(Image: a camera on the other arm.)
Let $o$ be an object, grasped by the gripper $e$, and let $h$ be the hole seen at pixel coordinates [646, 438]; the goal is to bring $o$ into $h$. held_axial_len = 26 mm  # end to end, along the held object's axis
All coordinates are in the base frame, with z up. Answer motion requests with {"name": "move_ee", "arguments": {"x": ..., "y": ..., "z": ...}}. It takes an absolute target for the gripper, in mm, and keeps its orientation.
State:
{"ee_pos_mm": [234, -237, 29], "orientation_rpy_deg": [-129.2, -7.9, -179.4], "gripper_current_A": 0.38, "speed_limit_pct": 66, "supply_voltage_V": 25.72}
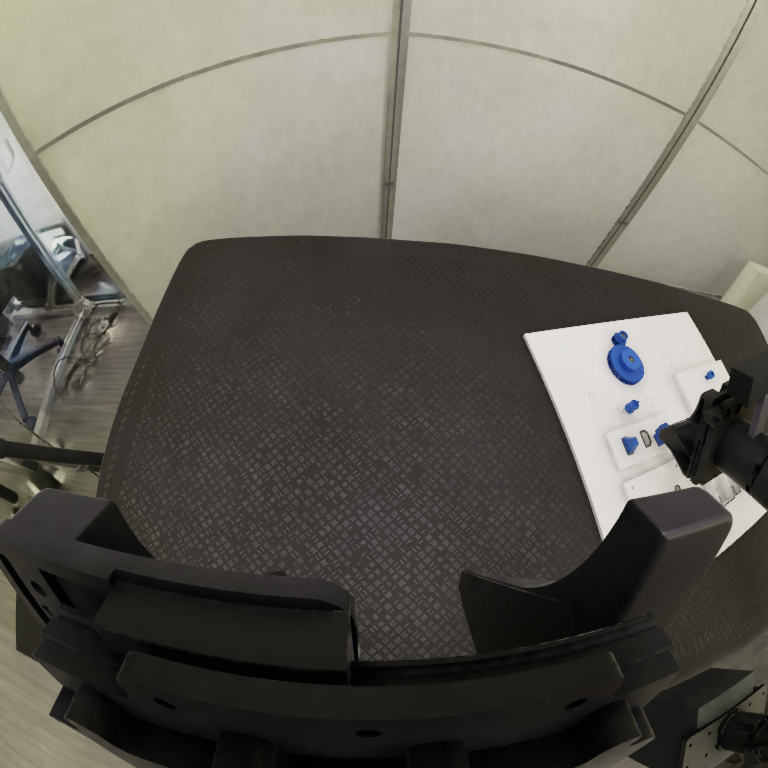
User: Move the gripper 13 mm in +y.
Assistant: {"name": "move_ee", "arguments": {"x": 234, "y": -224, "z": 29}}
